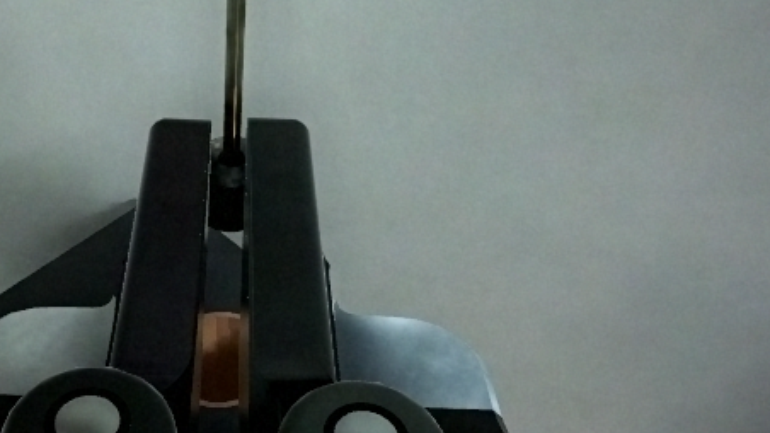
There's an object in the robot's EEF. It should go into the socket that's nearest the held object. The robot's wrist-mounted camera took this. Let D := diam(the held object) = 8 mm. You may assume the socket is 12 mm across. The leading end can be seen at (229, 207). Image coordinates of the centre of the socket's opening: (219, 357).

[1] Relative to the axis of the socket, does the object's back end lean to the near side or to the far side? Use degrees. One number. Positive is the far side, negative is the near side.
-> -5
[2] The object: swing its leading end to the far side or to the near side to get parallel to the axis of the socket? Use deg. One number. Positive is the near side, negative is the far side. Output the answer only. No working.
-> 5
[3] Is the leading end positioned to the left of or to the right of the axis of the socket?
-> right
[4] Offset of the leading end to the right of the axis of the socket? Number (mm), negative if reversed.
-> 2.2
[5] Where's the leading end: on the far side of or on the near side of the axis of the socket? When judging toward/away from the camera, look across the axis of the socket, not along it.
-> far side
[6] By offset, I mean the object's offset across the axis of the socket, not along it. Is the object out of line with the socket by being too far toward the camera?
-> No
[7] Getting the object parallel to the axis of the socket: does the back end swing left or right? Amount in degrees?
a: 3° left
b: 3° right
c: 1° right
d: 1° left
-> a
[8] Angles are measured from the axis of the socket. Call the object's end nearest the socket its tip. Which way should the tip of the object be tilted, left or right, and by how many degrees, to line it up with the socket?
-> Right, 3 degrees
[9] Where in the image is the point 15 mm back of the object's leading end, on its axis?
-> (232, 112)
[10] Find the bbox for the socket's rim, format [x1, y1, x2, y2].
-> [168, 316, 270, 402]
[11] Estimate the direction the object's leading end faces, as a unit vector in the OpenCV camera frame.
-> [-0.01, 0.73, 0.68]
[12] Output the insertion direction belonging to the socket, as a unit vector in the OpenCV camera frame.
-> [0.05, 0.79, 0.62]
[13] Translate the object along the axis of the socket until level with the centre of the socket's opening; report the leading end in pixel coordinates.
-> (234, 302)
